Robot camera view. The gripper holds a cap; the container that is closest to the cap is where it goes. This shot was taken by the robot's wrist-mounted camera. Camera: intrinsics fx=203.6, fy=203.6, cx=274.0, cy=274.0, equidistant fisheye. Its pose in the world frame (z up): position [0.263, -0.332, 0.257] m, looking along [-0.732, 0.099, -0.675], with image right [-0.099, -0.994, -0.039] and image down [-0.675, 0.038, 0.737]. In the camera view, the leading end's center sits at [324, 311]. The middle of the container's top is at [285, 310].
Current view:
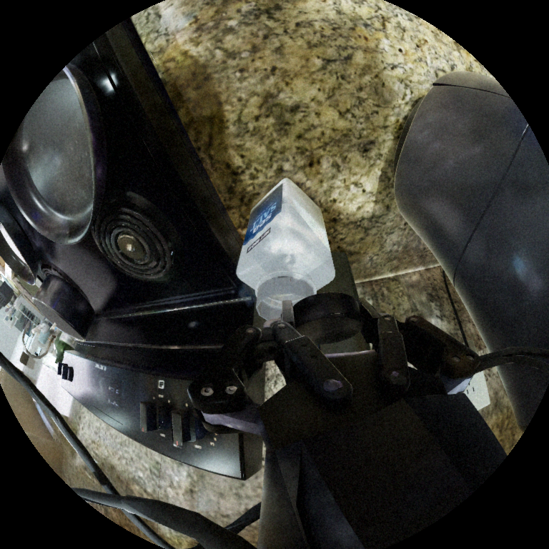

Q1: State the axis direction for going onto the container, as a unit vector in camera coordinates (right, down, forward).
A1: [0.04, -0.74, 0.67]
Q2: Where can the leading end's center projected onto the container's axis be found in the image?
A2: [285, 316]
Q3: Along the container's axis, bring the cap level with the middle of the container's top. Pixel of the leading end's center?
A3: [324, 305]
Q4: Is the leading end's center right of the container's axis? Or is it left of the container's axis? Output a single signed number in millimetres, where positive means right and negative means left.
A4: 32.0
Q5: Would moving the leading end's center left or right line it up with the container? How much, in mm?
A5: left, 32.0 mm
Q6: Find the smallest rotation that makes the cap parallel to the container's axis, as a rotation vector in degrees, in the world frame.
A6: [-1, 4, 0]
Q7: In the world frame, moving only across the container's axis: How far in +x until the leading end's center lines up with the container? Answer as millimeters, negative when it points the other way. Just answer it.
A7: -5.4
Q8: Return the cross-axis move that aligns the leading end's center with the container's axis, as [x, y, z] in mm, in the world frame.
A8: [-5.4, 31.8, 0.0]
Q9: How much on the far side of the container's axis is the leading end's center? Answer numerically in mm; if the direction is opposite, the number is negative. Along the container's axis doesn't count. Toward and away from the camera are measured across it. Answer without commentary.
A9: -3.7
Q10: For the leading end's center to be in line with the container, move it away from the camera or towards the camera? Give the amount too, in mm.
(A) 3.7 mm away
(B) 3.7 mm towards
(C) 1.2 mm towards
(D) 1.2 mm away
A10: A
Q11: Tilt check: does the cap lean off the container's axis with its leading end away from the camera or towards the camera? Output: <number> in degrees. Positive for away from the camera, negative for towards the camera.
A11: -4
